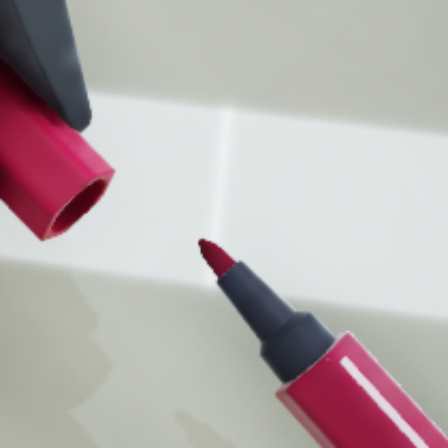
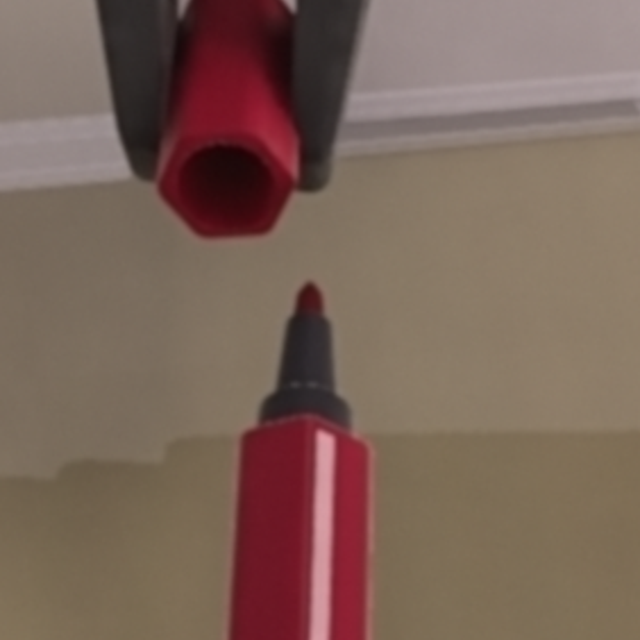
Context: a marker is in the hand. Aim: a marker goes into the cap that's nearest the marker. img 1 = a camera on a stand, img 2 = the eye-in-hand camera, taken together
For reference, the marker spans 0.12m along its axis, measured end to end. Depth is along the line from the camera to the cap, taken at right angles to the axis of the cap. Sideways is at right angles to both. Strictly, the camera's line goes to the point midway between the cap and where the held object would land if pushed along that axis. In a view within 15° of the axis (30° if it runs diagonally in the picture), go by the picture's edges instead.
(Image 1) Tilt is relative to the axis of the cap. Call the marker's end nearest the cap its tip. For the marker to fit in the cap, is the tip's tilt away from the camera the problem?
No
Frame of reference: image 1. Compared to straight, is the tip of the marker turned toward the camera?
Yes
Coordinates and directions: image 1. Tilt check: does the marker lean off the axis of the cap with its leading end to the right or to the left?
right
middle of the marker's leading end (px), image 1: [199, 239]
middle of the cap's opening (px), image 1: [78, 206]
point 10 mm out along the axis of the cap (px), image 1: [141, 270]
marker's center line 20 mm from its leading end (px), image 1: [326, 379]
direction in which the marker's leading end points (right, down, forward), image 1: [-0.65, -0.73, 0.19]
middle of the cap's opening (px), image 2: [226, 188]
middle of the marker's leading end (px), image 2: [310, 281]
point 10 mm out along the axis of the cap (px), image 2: [220, 260]
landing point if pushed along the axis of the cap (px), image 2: [312, 197]
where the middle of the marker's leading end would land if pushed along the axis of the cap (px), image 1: [125, 166]
